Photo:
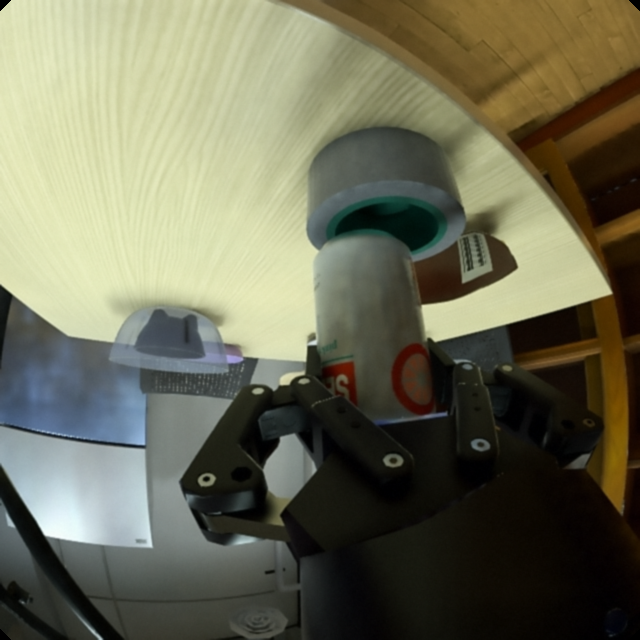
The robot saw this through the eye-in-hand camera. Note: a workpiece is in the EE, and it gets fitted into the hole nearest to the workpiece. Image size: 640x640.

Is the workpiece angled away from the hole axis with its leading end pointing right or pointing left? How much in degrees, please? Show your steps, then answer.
Leading end at (360, 250)
50 mm back along its center line: (370, 333)
If it were straight, that would be at (364, 334)
The difference has a component of 6.5 px right
At about 1.88 px/mm, that's 6.5 / 1.88 = 3.5 mm
Its rear end leans asin(3.5 / 50) = 4° that way, so its leading end points left
=> Left, 4°
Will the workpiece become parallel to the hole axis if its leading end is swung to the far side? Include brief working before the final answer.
If it were straight, the workpiece would be seen about 62° from end-on
It's seen about 61° from end-on
Its rear end leans 62 - 61 = 1° to the near side, so its leading end points to the far side
=> No
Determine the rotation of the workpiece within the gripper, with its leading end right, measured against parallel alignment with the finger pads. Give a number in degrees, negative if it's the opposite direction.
0
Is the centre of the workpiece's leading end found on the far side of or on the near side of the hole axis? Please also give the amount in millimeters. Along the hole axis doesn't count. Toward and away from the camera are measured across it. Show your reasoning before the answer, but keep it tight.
Leading end at (360, 250), hole at (387, 233)
Gap along the axis ≈ 7.8 mm
Pushed straight in, it lands at (359, 239)
Its miss has a component of 3.8 px to the far side
Scale that way ≈ 0.85 px/mm
Offset = 3.8 / 0.85 = 4.5 mm
=> Far side, 4.5 mm
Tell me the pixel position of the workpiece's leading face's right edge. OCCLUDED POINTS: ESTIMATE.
(399, 245)
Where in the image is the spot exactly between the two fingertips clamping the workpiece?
(368, 355)
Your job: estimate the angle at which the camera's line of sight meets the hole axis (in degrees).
59°
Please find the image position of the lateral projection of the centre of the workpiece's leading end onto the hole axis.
(388, 244)
